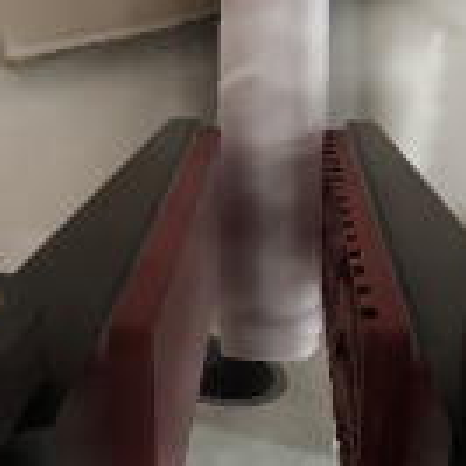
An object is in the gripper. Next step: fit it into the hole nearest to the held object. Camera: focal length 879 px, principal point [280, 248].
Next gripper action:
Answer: Swing the object's rear end 12.0 degrees right and 17.3 degrees toward the camera, pivoting on its leading end. Shift the object 6.6 mm left. Then slide it straight in.
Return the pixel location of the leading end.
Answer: [268, 352]
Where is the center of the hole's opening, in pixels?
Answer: [217, 367]
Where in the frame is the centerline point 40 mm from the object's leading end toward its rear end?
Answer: [273, 70]
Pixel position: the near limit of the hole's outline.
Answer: [209, 396]
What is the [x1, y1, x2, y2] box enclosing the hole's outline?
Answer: [159, 339, 274, 399]
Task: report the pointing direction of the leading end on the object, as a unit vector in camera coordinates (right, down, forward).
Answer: [-0.02, 1.00, 0.04]
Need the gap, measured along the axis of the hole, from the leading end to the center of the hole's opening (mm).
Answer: 3.9 mm
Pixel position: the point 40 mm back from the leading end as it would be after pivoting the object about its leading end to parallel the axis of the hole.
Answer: [335, 77]
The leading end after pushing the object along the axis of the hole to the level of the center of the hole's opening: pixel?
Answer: [263, 376]
